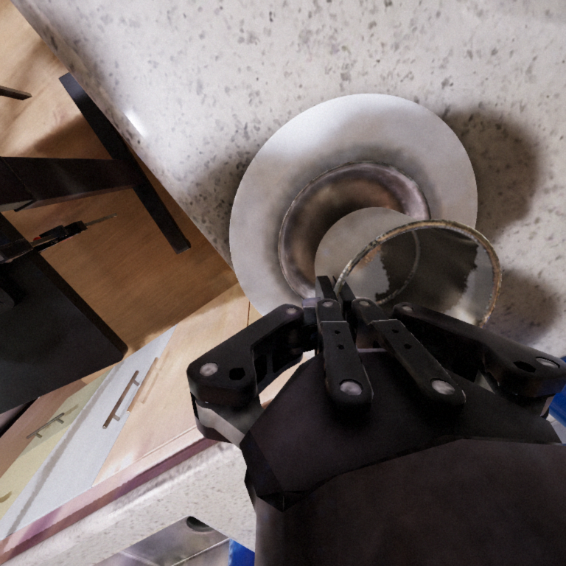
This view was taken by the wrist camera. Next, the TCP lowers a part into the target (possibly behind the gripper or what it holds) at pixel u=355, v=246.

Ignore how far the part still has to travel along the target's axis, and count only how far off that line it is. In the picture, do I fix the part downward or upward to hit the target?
Fix it upward in the picture.
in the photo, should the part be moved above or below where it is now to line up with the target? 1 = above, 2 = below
1
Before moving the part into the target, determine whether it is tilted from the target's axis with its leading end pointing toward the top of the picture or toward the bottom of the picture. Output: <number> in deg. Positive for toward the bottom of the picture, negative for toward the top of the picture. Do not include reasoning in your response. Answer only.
0
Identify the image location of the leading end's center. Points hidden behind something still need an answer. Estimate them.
(366, 261)
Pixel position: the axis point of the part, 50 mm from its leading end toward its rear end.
(392, 285)
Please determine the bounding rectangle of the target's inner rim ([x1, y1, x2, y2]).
[280, 164, 429, 311]
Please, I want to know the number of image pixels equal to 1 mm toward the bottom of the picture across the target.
1.1
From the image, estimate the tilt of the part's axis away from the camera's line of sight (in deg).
29 degrees
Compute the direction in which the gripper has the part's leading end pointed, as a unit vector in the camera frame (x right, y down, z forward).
[-0.06, -0.41, 0.91]
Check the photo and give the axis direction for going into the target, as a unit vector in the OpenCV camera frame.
[-0.08, -0.41, 0.91]
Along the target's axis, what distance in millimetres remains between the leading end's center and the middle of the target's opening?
4 mm
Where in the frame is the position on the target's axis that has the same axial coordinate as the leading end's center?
(357, 247)
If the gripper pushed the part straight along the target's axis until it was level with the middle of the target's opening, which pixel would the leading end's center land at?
(365, 260)
